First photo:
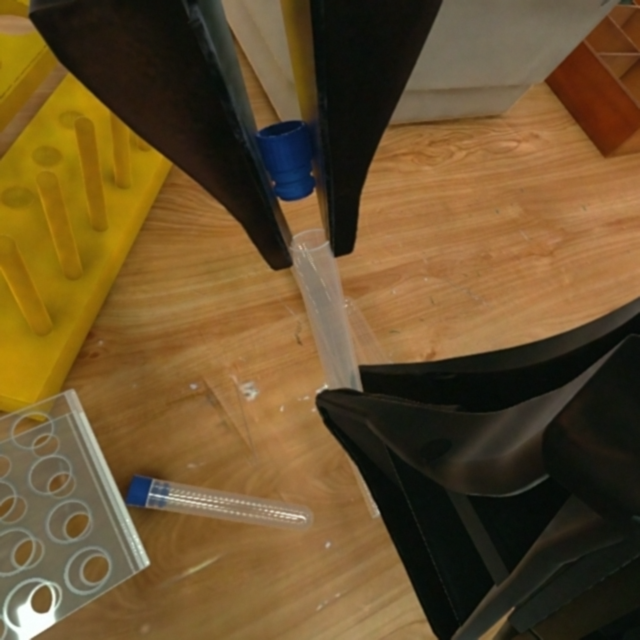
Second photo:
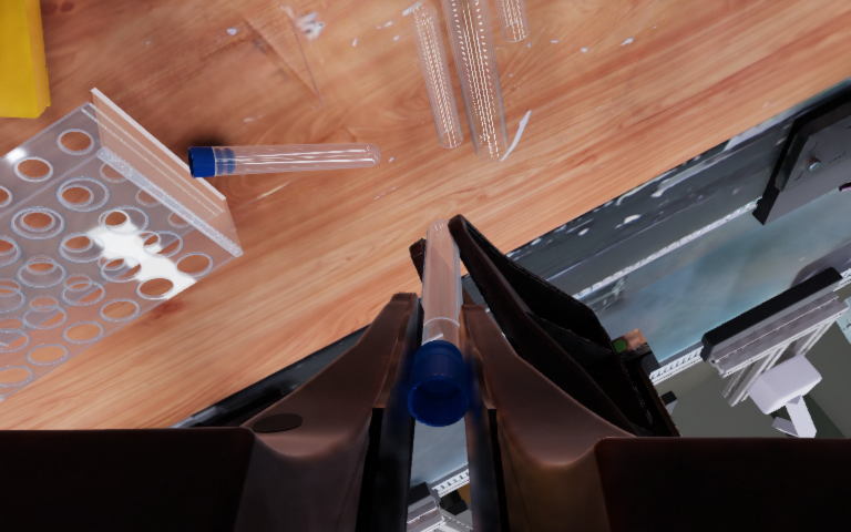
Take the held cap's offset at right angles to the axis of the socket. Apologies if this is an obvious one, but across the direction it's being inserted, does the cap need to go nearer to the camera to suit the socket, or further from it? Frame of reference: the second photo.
further
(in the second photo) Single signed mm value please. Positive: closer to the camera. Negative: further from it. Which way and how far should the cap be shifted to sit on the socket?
-2.7
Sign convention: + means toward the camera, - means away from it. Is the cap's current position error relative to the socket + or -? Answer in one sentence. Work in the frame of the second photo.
The error is +.
